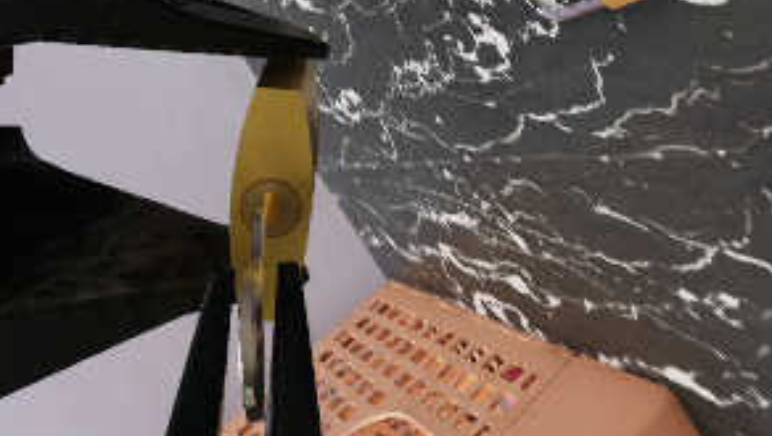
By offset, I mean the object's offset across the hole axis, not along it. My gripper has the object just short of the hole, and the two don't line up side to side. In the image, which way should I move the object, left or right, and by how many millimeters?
Right, 1.7 mm
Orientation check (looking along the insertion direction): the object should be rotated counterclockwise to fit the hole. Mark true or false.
False
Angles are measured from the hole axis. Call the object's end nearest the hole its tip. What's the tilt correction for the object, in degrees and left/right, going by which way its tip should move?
6° right
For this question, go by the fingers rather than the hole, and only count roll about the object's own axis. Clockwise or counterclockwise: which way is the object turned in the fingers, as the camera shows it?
counterclockwise
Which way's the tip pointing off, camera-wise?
Toward the camera.
